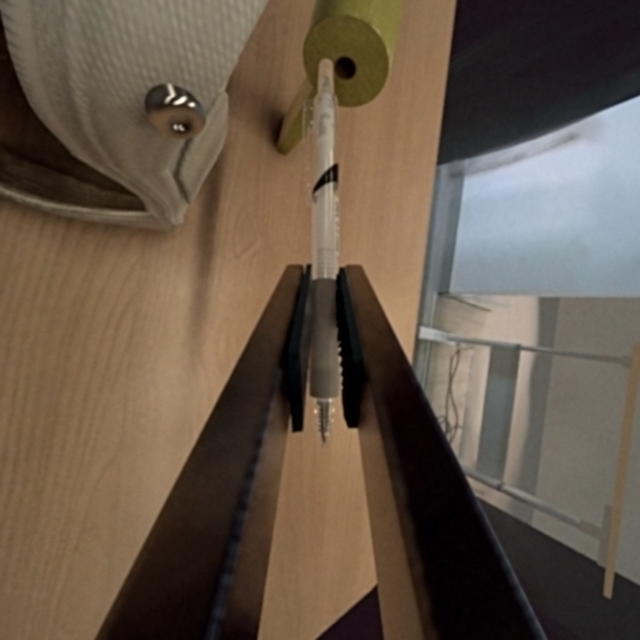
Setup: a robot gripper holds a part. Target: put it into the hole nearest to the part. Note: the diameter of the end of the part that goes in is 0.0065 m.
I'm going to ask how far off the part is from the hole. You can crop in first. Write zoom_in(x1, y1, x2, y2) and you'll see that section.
zoom_in(200, 0, 400, 200)
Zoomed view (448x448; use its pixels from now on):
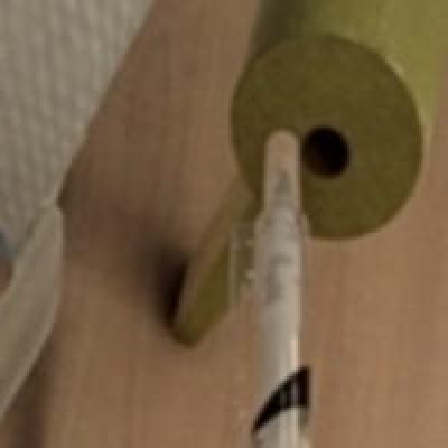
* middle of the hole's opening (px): [325, 153]
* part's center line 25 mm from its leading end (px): [281, 276]
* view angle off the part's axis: 41°
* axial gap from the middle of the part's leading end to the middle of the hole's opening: 9.0 mm
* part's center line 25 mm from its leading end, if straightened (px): [251, 274]
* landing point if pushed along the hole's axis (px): [292, 101]

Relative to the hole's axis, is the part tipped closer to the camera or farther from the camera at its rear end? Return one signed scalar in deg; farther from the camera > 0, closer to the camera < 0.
-3

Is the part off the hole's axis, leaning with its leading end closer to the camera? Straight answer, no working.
no

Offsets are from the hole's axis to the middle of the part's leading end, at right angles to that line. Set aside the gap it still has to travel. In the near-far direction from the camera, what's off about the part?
It's too near the camera.

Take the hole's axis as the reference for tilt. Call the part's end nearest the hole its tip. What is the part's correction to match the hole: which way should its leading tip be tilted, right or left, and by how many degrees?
Right, 12 degrees

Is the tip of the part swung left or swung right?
It's swung left.
